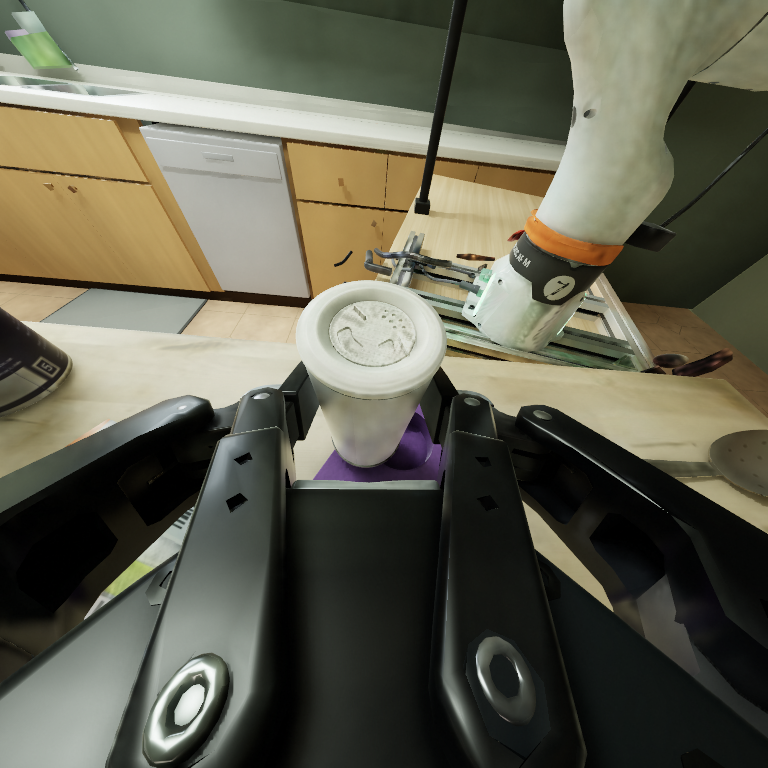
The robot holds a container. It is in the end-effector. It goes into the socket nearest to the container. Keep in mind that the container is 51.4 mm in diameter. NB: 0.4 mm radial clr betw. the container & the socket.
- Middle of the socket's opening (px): (401, 436)
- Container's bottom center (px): (366, 431)
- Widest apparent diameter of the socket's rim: 67 px
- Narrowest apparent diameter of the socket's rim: 61 px
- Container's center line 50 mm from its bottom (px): (368, 403)
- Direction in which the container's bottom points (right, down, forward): [-0.09, 0.50, 0.86]
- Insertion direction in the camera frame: [-0.10, 0.59, 0.80]
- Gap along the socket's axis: 9.9 mm
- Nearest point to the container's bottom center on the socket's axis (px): (403, 430)
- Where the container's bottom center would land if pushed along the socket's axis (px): (366, 437)
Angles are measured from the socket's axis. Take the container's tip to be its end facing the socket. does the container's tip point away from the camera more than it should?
yes
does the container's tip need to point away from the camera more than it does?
no
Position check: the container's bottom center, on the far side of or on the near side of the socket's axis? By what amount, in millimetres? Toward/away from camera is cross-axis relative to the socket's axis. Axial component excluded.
Near side, 7.7 mm
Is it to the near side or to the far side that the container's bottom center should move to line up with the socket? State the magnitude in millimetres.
Far side, 7.7 mm
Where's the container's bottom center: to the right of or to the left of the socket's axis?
Left
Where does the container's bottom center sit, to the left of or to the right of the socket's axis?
Left
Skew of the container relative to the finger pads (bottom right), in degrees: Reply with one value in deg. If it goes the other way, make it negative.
-1
